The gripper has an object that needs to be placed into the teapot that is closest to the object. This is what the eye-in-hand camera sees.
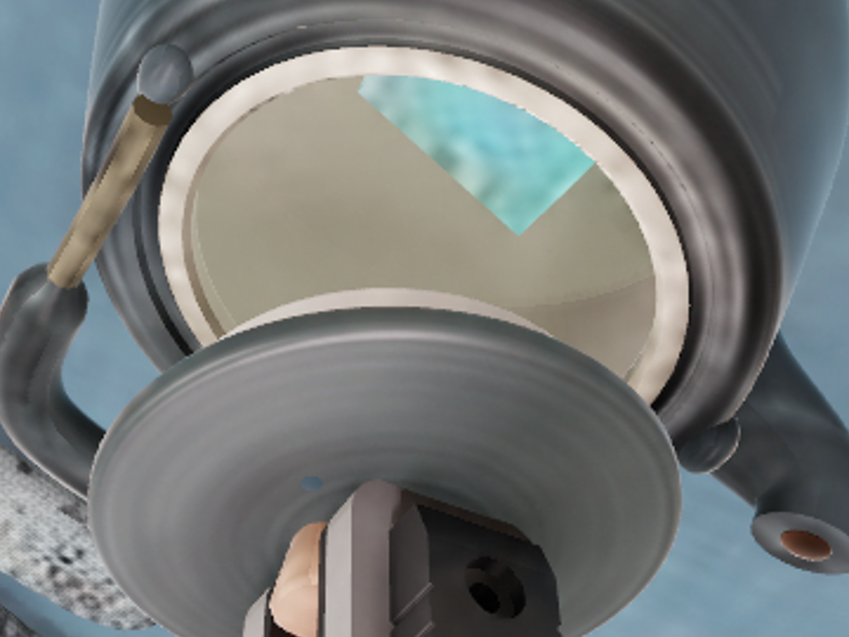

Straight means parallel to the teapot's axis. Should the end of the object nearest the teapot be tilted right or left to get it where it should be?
right
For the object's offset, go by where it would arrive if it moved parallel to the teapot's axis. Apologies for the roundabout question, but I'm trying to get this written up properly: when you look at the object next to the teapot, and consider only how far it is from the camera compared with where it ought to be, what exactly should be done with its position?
Move it closer to the camera
